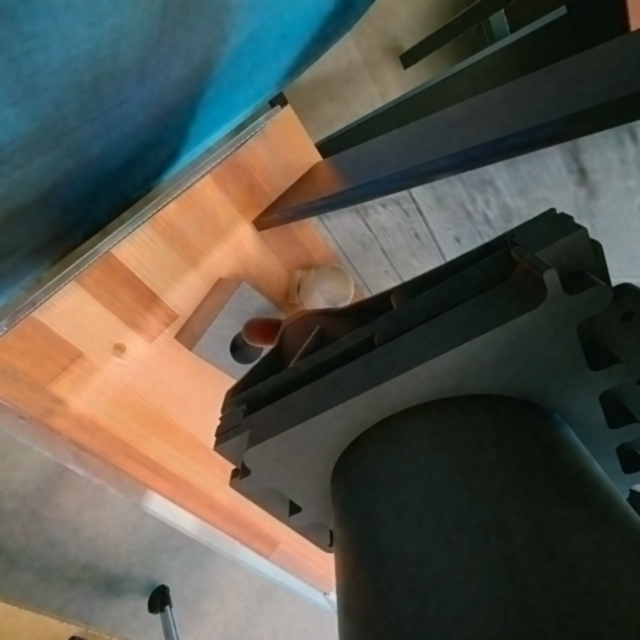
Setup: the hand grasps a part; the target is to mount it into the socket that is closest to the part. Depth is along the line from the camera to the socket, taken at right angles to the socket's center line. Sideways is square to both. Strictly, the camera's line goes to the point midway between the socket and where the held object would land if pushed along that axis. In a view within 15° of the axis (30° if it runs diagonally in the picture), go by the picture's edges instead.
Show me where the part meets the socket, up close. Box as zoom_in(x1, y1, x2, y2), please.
zoom_in(190, 270, 320, 400)
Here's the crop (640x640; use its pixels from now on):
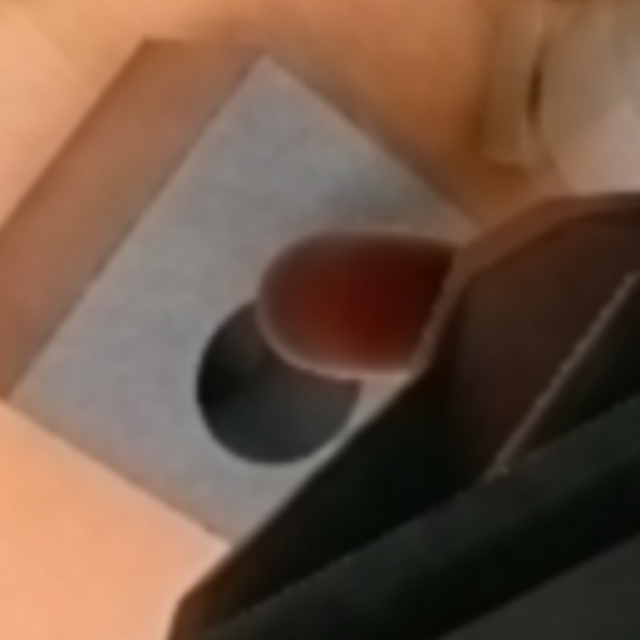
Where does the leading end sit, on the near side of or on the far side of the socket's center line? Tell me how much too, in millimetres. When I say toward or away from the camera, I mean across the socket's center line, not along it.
7.4 mm to the near side
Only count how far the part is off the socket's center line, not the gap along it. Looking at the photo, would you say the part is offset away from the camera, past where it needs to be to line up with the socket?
No
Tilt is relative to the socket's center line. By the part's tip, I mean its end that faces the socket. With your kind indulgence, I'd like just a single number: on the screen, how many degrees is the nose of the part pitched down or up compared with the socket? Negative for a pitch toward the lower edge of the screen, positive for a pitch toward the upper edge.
-9°
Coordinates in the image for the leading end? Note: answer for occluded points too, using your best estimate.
(314, 301)
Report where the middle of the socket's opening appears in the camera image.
(281, 379)
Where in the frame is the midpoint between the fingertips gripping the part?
(562, 286)
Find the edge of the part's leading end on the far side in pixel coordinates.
(368, 326)
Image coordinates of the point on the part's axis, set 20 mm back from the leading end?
(388, 303)
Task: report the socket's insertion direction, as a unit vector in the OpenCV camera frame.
[-0.54, -0.12, 0.83]
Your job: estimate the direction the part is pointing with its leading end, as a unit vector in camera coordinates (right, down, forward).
[-0.60, 0.01, 0.80]
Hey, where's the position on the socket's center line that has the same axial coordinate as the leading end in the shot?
(324, 401)
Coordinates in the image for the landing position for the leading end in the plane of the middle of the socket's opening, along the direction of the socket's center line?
(271, 285)
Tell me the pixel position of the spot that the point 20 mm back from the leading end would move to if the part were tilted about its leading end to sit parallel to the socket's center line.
(378, 326)
